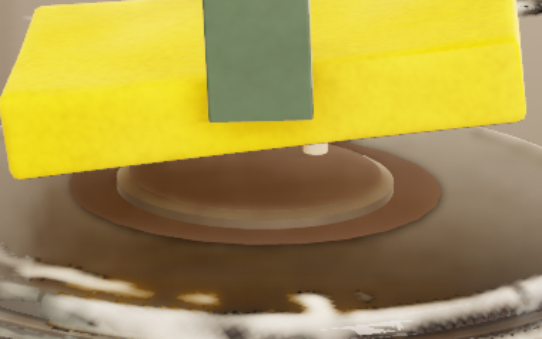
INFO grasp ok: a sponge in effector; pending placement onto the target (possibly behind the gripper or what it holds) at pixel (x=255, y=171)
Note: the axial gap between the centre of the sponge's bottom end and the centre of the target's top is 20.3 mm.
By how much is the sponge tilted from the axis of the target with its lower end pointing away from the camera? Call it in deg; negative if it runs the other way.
0

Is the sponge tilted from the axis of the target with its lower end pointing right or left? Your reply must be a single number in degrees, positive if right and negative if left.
9

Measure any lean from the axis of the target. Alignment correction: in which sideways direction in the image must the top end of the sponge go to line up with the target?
Right

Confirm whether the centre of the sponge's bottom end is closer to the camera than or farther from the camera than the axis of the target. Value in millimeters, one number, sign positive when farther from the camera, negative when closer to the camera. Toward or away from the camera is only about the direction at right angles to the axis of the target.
-10.8

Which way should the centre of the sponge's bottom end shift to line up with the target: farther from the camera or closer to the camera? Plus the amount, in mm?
Farther, 10.8 mm
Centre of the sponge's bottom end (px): [274, 103]
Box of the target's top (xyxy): [131, 135, 380, 210]
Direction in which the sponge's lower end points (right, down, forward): [0.13, 0.94, 0.31]
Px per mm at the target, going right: 4.2
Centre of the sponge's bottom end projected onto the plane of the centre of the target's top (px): [272, 185]
